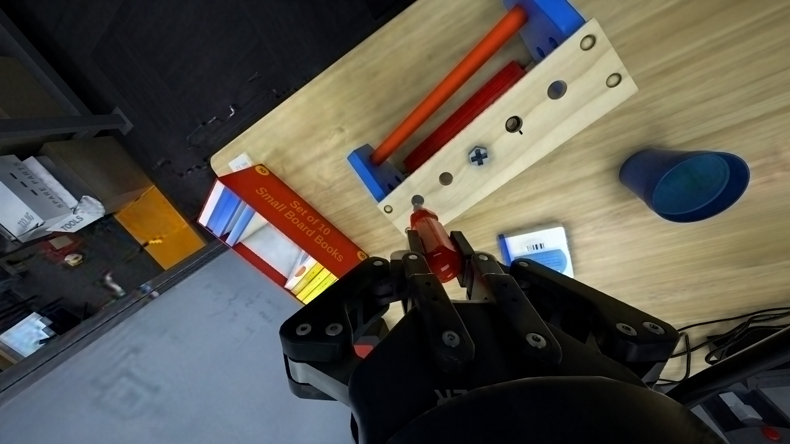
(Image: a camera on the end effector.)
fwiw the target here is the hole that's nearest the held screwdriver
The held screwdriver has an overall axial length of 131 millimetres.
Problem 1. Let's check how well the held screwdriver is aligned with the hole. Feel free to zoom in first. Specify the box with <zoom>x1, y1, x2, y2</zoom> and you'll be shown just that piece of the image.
<zoom>360, 130, 460, 230</zoom>
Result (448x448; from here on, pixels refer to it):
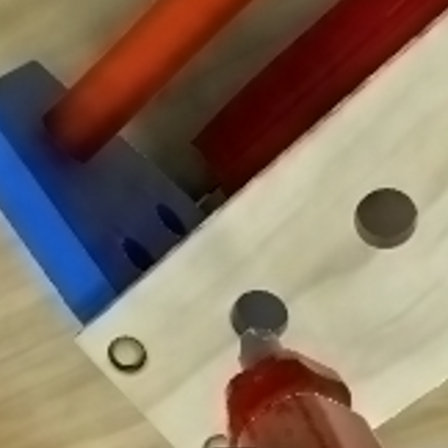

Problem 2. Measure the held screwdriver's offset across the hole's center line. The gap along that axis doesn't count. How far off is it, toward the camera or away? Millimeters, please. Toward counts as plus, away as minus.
+2.6 mm

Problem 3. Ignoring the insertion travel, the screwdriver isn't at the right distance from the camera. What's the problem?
It's too close to the camera.

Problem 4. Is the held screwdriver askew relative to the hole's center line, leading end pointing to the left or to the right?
left

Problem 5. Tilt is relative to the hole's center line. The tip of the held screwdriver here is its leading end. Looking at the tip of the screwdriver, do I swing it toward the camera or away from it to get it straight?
Toward

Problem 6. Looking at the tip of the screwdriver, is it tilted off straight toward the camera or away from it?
Away
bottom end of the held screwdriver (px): [253, 335]
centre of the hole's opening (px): [259, 317]
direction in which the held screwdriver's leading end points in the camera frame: [-0.03, -0.34, 0.94]
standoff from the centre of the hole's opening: 0.0181 m
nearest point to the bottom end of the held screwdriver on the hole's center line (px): [249, 344]
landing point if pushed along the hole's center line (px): [262, 308]
